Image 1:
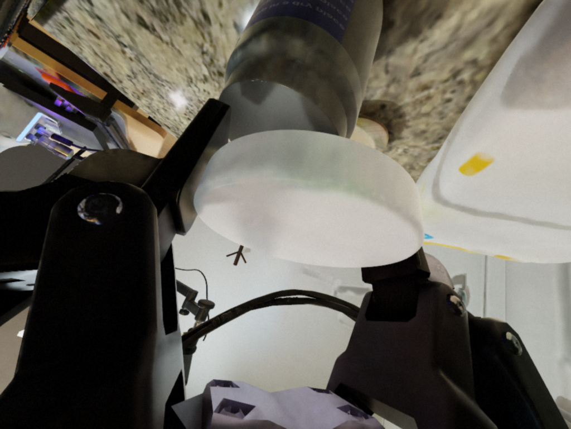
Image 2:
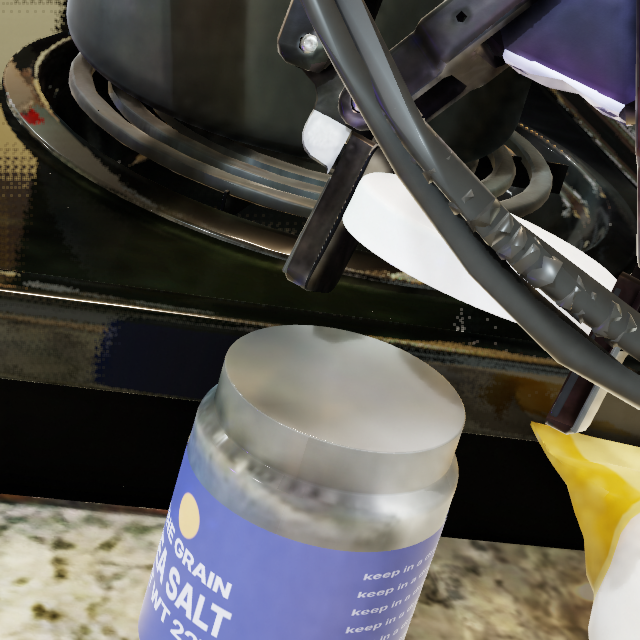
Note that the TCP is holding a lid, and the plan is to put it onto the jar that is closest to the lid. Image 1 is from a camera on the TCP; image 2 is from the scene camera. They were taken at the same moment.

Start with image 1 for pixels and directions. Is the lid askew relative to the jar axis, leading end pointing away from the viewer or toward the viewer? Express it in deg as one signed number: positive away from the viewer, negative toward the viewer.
+11
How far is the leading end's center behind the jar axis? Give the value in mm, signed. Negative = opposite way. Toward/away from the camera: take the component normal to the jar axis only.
-14
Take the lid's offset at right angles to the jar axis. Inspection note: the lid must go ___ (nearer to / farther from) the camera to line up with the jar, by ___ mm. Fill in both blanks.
Farther from, 14 mm
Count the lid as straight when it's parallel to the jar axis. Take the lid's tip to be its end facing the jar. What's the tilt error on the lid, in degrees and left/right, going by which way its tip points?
5° left
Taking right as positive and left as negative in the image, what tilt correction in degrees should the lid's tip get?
5°
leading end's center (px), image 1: (302, 211)
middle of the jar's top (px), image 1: (277, 144)
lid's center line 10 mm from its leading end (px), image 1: (297, 238)
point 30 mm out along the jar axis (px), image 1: (253, 202)
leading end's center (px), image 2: (472, 273)
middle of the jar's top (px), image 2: (346, 383)
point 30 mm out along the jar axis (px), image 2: (379, 268)
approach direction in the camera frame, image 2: [-0.24, 0.88, 0.42]
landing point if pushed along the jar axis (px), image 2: (435, 389)
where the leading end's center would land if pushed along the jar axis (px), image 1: (325, 140)
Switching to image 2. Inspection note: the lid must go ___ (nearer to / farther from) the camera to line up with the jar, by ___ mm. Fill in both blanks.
Nearer to, 11 mm
